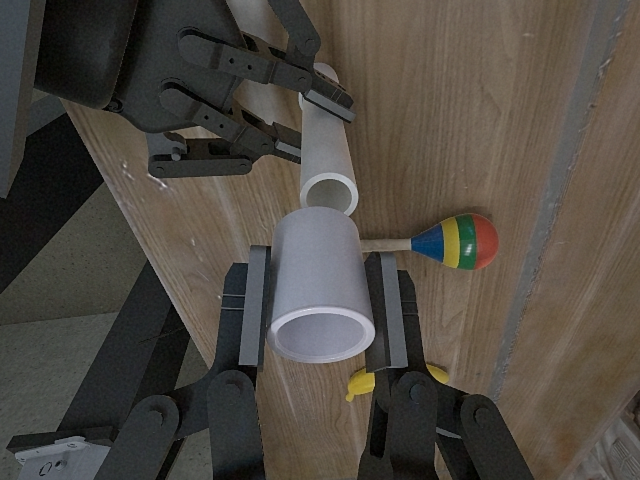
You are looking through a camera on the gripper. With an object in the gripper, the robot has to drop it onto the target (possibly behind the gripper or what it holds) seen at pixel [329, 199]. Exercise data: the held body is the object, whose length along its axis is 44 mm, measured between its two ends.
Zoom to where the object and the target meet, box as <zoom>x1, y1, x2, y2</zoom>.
<zoom>180, 140, 470, 430</zoom>
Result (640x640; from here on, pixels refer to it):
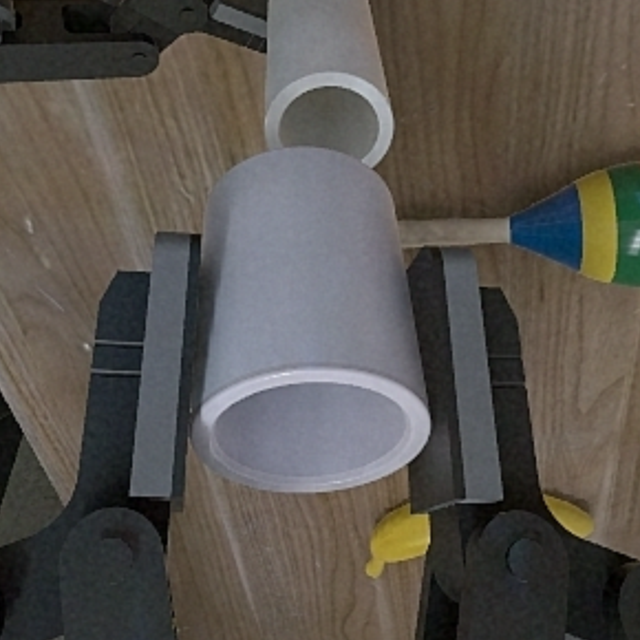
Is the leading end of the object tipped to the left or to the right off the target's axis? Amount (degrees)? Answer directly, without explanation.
0°
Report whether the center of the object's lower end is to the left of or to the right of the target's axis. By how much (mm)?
6.9 mm left
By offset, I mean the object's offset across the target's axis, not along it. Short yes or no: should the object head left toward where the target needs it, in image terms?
No
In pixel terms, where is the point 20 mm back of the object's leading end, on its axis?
(304, 305)
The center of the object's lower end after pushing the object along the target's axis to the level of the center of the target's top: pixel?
(296, 134)
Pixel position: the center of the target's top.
(329, 131)
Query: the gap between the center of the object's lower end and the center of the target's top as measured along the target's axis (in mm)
28.0
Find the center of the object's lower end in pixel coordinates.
(299, 217)
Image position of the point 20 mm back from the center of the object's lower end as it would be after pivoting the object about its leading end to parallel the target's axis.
(302, 294)
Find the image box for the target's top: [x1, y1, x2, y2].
[265, 73, 393, 183]
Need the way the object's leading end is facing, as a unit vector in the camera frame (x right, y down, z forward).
[-0.05, -0.71, 0.70]
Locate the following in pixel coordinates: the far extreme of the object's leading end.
(304, 278)
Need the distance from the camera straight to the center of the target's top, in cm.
16.5 cm
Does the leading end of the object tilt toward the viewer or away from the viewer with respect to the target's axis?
Toward
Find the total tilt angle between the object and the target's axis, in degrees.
8
